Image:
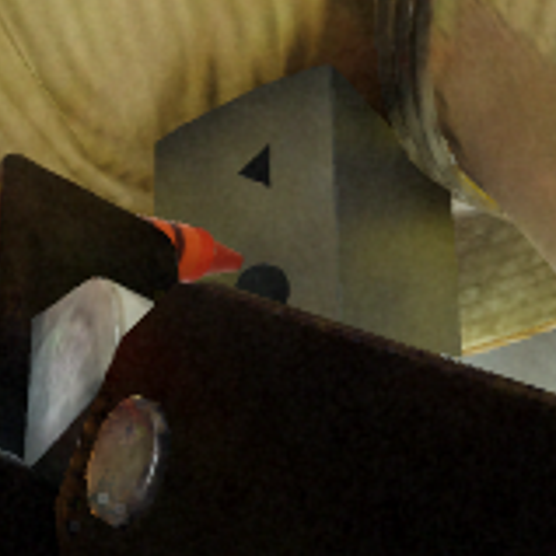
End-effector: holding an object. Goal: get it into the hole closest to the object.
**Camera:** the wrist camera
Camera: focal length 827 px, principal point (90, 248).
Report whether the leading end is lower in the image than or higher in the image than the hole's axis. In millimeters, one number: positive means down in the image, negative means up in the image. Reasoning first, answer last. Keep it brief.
Leading end at (237, 262), hole at (260, 291)
Gap along the axis ≈ 7.3 mm
Pushed straight in, it lands at (269, 270)
Its miss has a component of 22.8 px up in the image
Scale that way ≈ 6.88 px/mm
Offset = 22.8 / 6.88 = 3.3 mm
Answer: -3.3
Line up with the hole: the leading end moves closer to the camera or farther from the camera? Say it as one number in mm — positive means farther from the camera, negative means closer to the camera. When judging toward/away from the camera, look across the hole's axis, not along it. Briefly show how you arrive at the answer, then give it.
Leading end at (237, 262), hole at (260, 291)
Gap along the axis ≈ 7.3 mm
Pushed straight in, it lands at (269, 270)
Its miss has a component of 3.9 px closer to the camera
Scale that way ≈ 5.55 px/mm
Offset = 3.9 / 5.55 = 0.7 mm
Answer: 0.7
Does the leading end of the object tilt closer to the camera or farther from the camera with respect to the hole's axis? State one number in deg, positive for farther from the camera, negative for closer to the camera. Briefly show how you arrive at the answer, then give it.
If it were straight, the object would be seen about 40° from end-on
It's seen about 38° from end-on
Its tail end leans 40 - 38 = 2° closer to the camera, so its leading end points farther from the camera
Answer: 2
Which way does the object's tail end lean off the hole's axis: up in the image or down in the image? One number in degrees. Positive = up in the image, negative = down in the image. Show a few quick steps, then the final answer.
Leading end at (237, 262)
10 mm back along its center line: (190, 254)
If it were straight, that would be at (189, 250)
The difference has a component of 4.0 px down in the image
At about 7.61 px/mm, that's 4.0 / 7.61 = 0.5 mm
Its tail end leans asin(0.5 / 10) = 3° that way, so its leading end points up in the image
Answer: -3
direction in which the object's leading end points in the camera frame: [0.74, 0.11, 0.67]
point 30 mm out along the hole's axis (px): (110, 258)
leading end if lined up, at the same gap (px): (228, 284)
